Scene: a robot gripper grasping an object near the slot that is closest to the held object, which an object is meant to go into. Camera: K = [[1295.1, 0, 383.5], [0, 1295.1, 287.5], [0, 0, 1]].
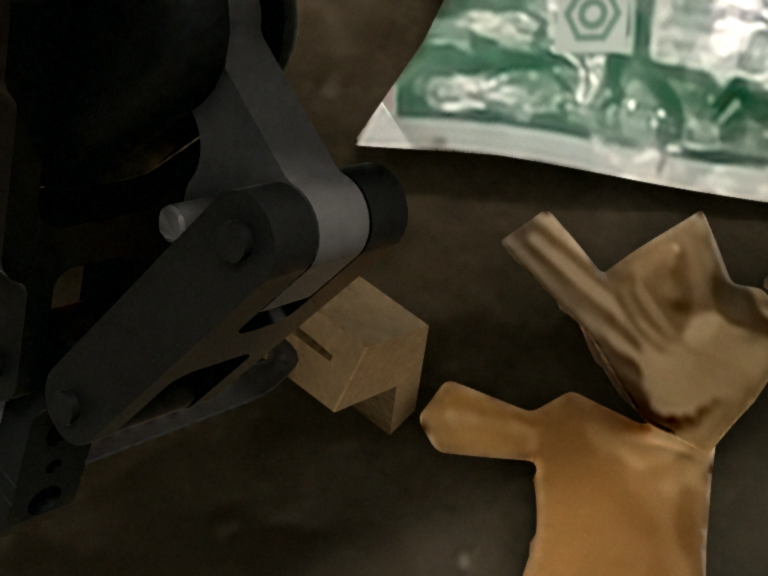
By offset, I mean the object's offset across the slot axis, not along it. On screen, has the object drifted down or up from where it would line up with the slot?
Down

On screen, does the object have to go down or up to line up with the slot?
Up

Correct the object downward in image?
No

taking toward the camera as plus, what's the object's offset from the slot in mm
-1.5 mm

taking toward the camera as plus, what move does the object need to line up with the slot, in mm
+1.5 mm

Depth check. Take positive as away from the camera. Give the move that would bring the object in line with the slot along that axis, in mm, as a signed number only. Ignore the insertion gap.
-1.5

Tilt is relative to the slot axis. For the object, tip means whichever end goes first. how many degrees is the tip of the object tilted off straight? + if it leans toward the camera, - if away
+12°
